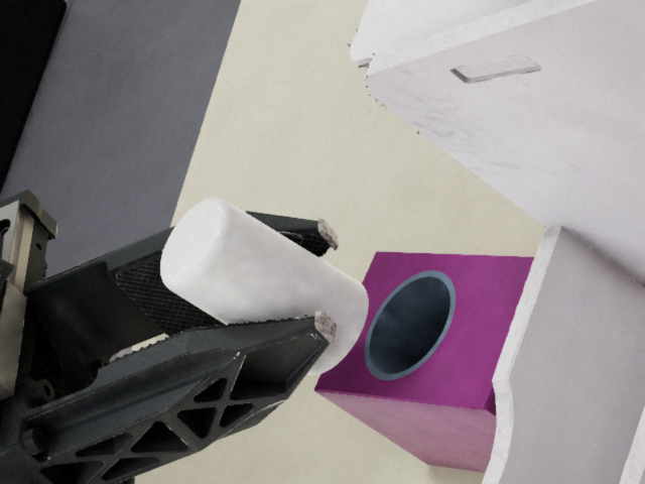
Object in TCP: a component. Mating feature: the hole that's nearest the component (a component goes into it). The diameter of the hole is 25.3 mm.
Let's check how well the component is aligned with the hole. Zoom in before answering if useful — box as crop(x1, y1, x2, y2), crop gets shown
crop(140, 104, 520, 484)
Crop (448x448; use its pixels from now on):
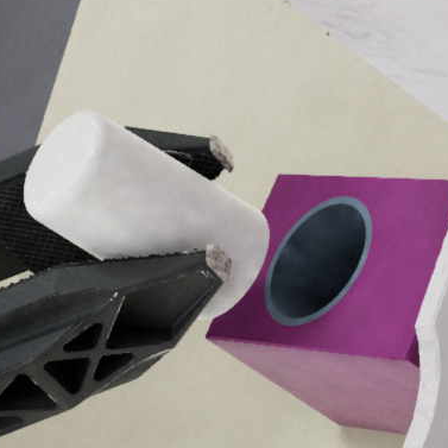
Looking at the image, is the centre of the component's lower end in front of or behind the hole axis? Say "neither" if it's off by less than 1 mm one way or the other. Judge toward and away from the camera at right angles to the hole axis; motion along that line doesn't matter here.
neither
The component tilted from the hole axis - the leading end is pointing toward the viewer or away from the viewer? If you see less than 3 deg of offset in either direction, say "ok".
ok
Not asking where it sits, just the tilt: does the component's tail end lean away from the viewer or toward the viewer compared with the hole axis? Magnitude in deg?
2 deg away
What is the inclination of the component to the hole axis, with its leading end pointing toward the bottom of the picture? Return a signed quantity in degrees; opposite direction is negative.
-2
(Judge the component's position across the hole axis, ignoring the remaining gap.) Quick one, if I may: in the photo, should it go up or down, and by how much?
Up, 10.4 mm
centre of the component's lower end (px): (227, 264)
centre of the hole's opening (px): (317, 260)
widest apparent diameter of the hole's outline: 130 px
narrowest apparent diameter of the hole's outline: 73 px
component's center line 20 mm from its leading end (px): (149, 216)
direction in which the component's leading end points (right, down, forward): [0.74, 0.47, 0.49]
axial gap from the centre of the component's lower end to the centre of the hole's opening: 16.4 mm
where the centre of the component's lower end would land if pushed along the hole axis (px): (285, 303)
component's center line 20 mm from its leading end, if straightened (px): (153, 214)
